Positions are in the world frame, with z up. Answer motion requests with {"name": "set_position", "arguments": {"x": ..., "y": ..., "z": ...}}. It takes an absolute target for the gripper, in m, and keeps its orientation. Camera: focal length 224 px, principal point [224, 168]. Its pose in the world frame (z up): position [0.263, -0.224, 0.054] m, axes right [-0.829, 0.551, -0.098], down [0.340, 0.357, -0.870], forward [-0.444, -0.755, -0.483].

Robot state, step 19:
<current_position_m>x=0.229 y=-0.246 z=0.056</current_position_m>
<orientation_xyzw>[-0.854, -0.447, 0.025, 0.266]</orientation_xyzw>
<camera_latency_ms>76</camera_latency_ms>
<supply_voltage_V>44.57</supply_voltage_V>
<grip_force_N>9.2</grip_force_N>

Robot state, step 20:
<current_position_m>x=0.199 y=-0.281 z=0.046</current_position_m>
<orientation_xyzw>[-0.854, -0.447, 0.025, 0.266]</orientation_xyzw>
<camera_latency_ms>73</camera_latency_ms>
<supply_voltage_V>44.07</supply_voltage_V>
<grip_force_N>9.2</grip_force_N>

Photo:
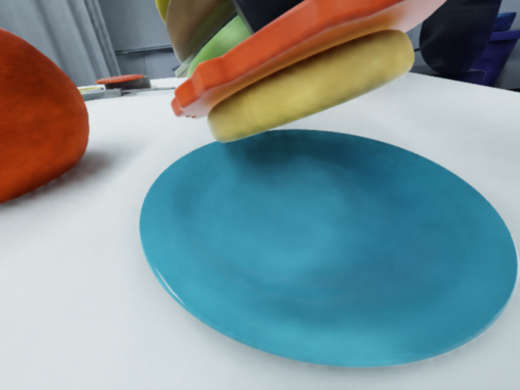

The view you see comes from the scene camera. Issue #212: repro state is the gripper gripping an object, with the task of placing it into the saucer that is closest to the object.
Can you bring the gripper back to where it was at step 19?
{"name": "set_position", "arguments": {"x": 0.229, "y": -0.246, "z": 0.056}}
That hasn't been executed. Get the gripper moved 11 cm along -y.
{"name": "set_position", "arguments": {"x": 0.199, "y": -0.391, "z": 0.046}}
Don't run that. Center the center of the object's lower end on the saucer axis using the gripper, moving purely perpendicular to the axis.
{"name": "set_position", "arguments": {"x": 0.210, "y": -0.276, "z": 0.046}}
